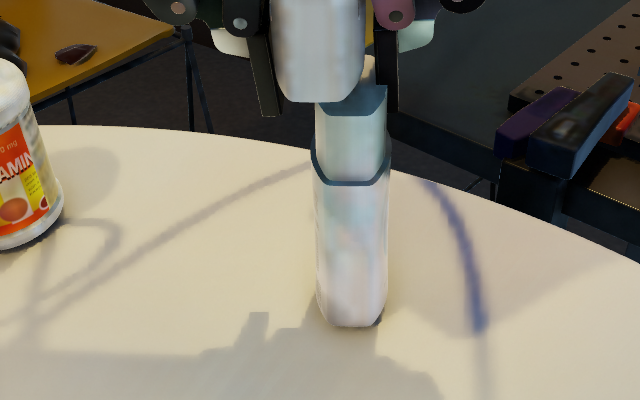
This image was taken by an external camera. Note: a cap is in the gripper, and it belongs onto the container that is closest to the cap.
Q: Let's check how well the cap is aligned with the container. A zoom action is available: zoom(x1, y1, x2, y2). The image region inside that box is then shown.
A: zoom(200, 0, 460, 260)
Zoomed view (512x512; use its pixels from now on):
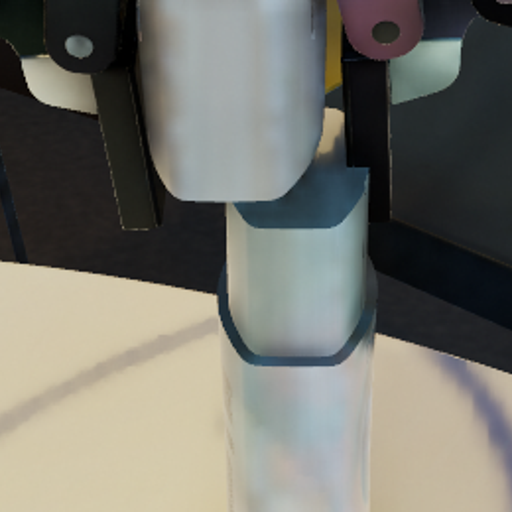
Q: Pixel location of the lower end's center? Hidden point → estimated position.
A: (236, 124)
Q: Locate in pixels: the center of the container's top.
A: (296, 163)
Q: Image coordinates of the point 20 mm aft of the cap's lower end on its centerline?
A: (231, 14)
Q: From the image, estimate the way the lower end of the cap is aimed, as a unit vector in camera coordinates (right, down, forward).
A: [0.04, 0.75, 0.67]
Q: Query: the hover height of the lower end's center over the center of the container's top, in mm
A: 7.5 mm
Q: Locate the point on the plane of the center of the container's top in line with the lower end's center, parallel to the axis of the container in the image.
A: (238, 163)
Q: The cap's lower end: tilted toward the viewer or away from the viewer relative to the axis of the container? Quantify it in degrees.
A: Away, 2°
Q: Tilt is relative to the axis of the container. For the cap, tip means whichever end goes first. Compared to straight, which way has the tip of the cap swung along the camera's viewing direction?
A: Away from the camera
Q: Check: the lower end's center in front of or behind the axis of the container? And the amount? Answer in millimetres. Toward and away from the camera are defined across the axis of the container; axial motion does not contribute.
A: Behind, 0.6 mm
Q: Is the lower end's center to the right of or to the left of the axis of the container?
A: Left
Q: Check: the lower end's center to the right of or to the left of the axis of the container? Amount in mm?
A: Left, 9.9 mm
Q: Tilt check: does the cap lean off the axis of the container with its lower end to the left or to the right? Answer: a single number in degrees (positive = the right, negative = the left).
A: 0
